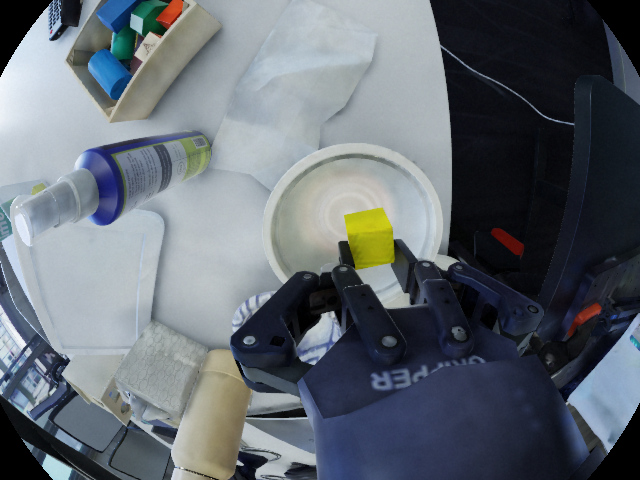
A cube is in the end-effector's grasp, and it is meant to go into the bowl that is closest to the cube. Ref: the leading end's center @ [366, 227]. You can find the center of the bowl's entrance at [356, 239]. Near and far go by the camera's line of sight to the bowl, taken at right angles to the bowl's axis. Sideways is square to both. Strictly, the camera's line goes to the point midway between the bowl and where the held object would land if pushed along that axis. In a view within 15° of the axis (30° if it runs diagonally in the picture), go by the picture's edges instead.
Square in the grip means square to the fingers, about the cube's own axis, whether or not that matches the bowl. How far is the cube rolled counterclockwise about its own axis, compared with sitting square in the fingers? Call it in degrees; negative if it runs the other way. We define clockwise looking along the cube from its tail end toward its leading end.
11
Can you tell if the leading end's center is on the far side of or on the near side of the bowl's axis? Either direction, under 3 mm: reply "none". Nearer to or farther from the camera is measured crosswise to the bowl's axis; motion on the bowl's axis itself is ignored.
near side
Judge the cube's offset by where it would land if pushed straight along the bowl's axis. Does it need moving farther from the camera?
Yes.
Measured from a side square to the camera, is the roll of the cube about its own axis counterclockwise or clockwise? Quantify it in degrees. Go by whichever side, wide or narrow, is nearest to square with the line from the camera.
clockwise, 7 deg
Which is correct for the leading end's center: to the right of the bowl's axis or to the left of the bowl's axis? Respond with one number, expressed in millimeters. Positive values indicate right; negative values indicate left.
10.2
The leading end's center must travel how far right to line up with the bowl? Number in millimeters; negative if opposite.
-10.2
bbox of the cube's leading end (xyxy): [343, 206, 386, 246]
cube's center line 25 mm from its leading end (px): [371, 246]
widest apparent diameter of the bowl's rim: 164 px
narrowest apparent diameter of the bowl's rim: 148 px
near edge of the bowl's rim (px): [327, 158]
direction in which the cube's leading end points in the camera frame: [0.00, -0.55, 0.84]
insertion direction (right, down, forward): [0.01, -0.44, 0.90]
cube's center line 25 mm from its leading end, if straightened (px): [371, 242]
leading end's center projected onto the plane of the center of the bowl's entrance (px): [363, 221]
